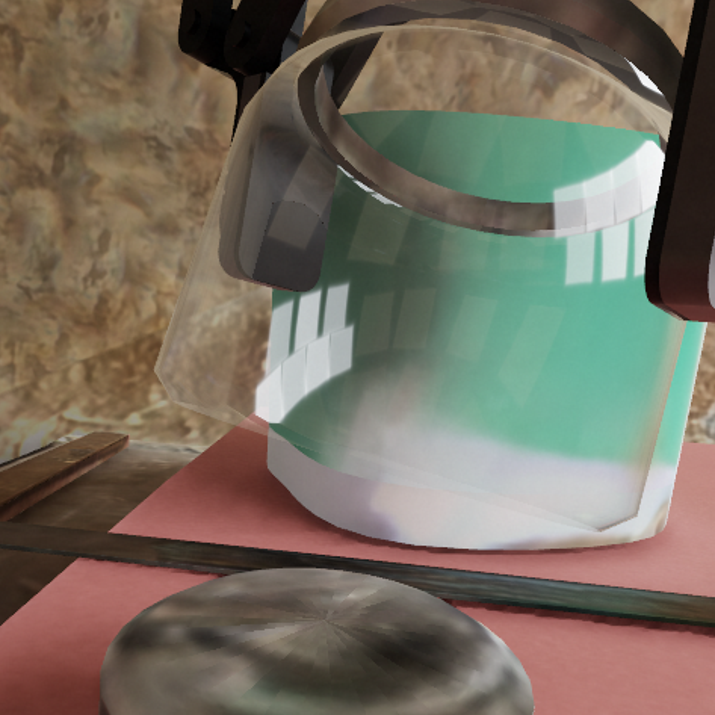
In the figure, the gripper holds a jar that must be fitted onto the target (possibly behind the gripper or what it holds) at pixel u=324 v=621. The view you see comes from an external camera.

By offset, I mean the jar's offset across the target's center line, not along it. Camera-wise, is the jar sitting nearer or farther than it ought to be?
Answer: nearer
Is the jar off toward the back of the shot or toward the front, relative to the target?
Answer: Toward the front
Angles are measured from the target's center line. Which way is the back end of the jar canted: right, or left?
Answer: It's canted right.
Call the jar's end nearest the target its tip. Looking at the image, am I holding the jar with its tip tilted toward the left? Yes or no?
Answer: Yes
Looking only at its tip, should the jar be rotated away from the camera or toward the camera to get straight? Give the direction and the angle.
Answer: Away from the camera, 14°
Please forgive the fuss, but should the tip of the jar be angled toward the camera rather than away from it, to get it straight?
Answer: No
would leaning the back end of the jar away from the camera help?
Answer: no
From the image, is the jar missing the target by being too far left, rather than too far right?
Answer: No
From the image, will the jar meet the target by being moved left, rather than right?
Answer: Yes
